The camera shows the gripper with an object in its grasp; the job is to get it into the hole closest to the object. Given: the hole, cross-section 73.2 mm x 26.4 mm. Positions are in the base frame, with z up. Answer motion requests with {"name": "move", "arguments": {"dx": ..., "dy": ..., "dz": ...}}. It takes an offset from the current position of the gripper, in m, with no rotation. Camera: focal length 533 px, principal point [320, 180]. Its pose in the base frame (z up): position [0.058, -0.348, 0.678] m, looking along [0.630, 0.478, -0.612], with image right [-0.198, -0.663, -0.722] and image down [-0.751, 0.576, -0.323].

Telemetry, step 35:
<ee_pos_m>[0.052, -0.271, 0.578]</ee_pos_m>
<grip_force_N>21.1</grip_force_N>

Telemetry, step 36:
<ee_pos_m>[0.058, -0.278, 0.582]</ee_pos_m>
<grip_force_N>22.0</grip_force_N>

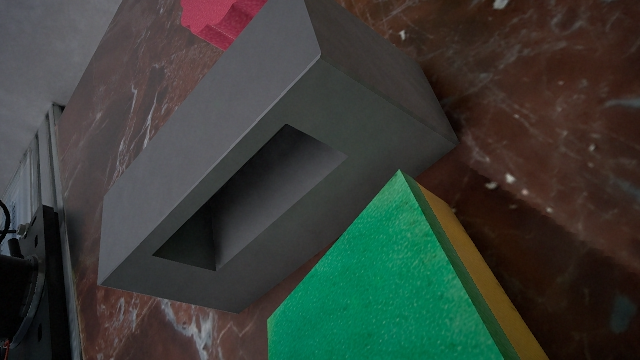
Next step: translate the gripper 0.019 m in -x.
{"name": "move", "arguments": {"dx": -0.019, "dy": 0.000, "dz": 0.000}}
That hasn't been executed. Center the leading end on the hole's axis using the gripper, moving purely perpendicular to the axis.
{"name": "move", "arguments": {"dx": 0.000, "dy": 0.014, "dz": 0.031}}
